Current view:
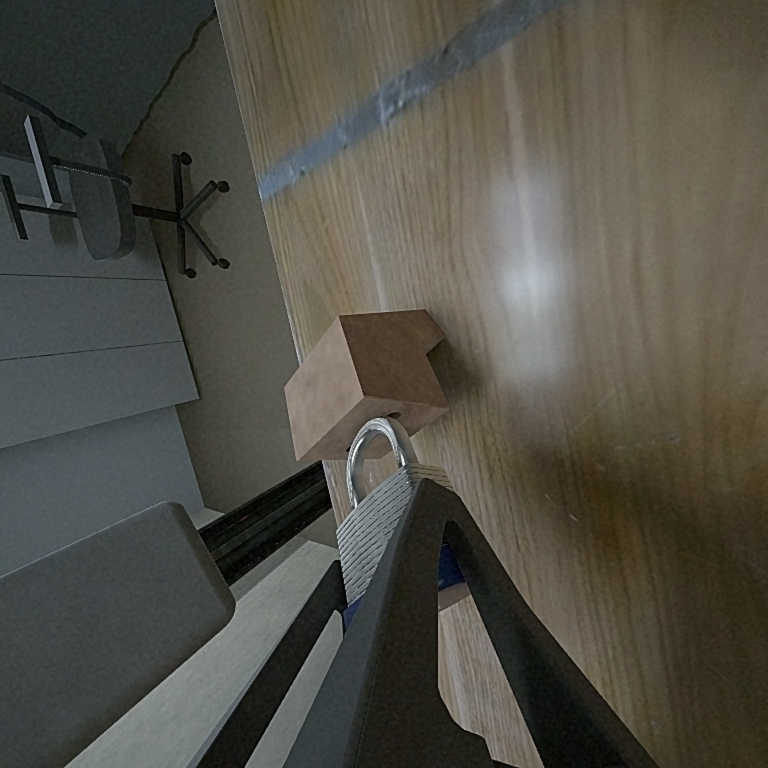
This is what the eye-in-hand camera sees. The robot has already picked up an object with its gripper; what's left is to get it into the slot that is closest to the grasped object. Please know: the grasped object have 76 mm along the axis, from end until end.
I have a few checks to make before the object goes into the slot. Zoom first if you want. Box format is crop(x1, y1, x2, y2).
crop(200, 350, 450, 600)
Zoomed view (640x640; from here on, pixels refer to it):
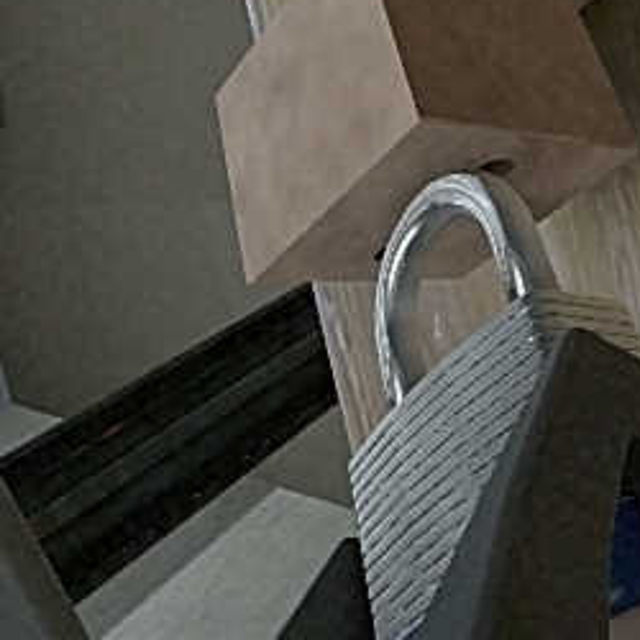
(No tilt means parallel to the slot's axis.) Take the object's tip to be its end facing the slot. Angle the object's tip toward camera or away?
toward
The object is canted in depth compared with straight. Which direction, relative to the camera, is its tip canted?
Away from the camera
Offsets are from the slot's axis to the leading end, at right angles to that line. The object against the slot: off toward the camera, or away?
toward the camera
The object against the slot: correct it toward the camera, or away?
away
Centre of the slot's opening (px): (440, 214)
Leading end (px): (424, 196)
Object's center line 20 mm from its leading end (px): (450, 289)
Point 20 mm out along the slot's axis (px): (468, 308)
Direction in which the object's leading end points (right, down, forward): [-0.26, -0.68, 0.68]
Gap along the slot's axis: 2 mm
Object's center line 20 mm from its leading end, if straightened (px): (455, 299)
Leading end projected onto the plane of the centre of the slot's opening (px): (421, 186)
